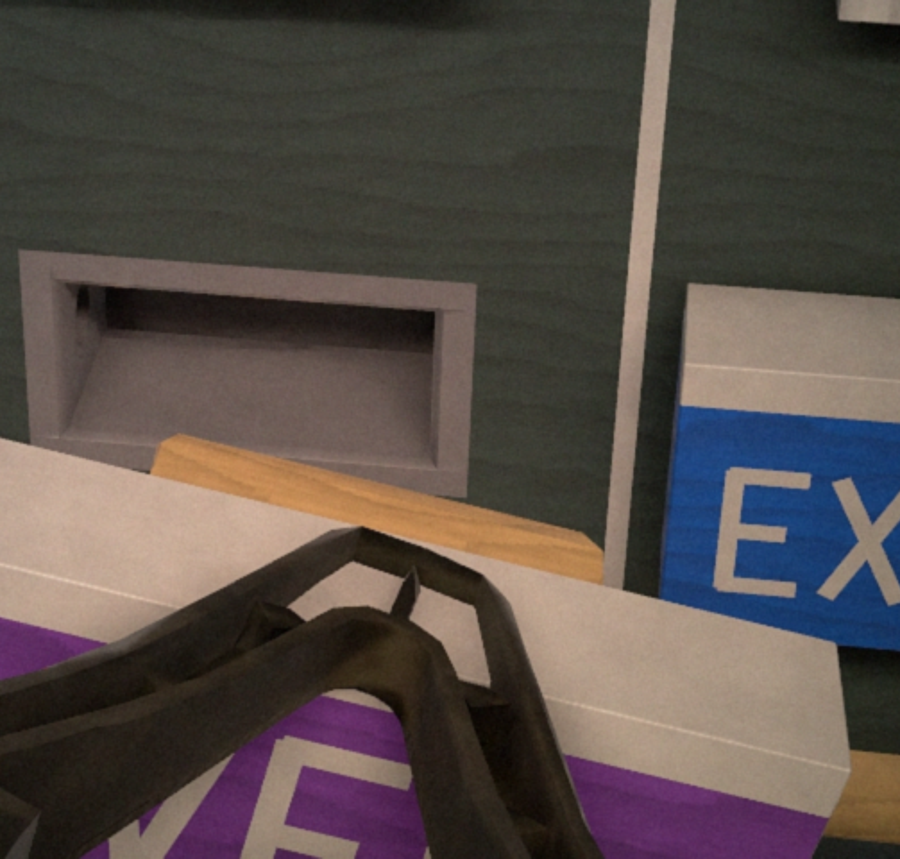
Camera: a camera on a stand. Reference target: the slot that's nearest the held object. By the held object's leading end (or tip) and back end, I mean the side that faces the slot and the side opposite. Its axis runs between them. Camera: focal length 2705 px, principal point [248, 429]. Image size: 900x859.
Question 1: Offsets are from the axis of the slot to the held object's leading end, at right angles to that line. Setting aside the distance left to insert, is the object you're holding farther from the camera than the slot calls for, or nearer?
Nearer
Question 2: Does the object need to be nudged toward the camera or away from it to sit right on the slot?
Away from it
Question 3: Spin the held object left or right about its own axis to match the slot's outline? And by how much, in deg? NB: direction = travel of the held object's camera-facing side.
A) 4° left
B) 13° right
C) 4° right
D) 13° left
D
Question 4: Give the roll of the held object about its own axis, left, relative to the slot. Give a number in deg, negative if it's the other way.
-13
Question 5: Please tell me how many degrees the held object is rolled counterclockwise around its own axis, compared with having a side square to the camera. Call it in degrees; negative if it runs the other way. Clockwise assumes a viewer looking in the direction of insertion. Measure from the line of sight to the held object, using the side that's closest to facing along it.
-9
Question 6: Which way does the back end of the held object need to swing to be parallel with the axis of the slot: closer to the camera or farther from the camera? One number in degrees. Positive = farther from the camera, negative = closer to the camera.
1
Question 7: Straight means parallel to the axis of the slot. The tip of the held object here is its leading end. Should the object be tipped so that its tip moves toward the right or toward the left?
Its tip should move toward the right.
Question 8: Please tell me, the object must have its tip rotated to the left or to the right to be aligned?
To the right.
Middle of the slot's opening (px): [246, 375]
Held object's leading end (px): [360, 548]
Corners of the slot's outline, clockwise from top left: [56, 282], [438, 311], [432, 466], [64, 434]
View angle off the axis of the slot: 34°
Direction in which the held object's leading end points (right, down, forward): [0.10, -0.55, 0.83]
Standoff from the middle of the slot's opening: 0.054 m
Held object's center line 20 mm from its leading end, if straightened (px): [331, 690]
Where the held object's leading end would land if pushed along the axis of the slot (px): [422, 248]
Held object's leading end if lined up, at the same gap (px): [157, 682]
